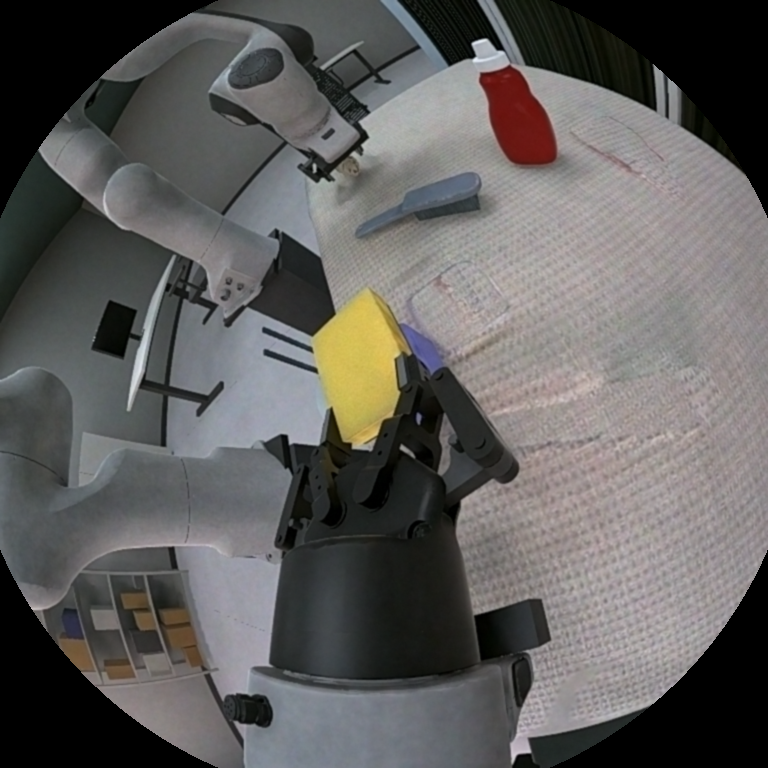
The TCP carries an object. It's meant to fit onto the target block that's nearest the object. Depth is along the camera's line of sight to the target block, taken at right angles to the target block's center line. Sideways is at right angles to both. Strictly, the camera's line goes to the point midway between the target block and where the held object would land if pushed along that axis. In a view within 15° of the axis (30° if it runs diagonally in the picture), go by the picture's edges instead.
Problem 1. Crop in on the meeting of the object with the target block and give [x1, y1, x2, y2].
[280, 270, 500, 490]
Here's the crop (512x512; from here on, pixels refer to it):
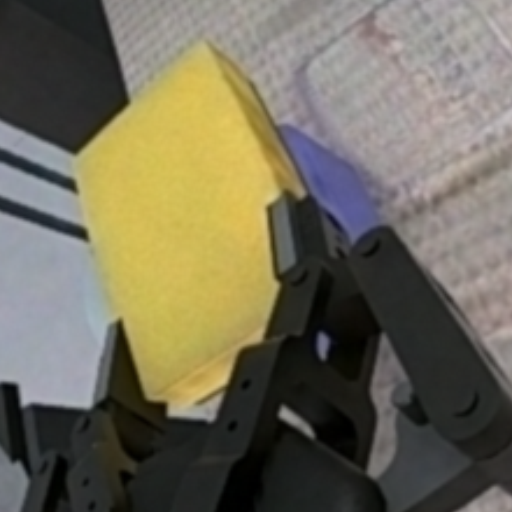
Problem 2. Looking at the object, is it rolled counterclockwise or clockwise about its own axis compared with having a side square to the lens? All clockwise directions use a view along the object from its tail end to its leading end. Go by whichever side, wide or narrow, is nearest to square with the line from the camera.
clockwise
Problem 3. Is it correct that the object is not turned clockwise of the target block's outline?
Yes
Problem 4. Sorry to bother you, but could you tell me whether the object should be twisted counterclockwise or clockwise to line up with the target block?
Clockwise
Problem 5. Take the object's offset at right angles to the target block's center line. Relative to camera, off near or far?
Near
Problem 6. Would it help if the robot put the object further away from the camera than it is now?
Yes
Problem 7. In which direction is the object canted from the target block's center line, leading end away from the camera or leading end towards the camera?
towards
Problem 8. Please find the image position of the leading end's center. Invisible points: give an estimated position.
(226, 234)
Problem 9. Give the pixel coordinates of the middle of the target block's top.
(238, 240)
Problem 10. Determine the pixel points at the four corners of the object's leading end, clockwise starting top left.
(126, 185), (253, 78), (365, 302), (197, 408)
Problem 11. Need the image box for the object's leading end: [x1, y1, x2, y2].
[126, 78, 365, 408]
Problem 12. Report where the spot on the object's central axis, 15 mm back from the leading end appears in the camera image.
(198, 221)
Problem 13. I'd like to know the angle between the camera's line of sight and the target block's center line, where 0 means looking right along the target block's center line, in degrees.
39
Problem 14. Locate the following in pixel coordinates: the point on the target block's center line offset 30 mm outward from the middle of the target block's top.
(185, 216)
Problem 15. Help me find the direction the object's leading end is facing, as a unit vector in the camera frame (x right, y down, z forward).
[0.58, 0.24, 0.78]
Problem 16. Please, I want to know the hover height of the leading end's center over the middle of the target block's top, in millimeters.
15
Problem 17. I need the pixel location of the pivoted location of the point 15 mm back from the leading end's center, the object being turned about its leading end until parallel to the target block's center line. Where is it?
(199, 221)
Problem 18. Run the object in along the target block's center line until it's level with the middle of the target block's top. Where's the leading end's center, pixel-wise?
(250, 245)
